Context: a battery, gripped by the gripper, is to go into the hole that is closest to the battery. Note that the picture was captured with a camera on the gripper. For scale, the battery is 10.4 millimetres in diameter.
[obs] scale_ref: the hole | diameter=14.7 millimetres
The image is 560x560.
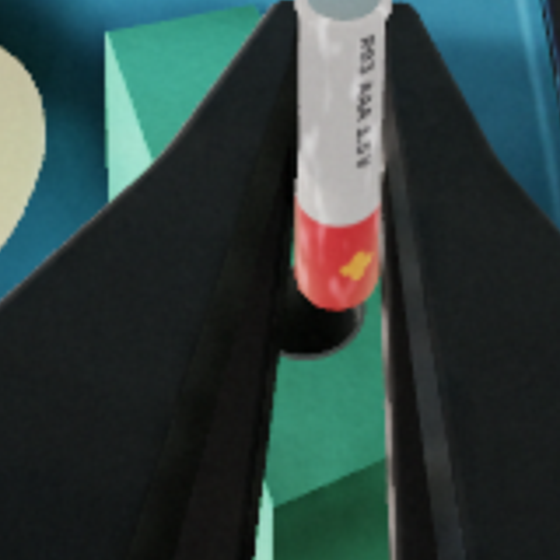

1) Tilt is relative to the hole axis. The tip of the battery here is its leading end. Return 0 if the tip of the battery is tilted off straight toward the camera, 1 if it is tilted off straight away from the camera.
1
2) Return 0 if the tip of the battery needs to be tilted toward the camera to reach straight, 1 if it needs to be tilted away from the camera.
0
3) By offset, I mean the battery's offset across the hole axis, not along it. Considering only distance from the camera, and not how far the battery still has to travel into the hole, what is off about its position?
It is too close to the camera
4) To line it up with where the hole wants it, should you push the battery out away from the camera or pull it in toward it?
Push out
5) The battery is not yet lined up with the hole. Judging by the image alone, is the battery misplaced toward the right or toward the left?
Toward the right
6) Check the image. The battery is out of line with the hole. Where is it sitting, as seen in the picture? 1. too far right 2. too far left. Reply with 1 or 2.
1
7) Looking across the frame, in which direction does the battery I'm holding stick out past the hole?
To the right.
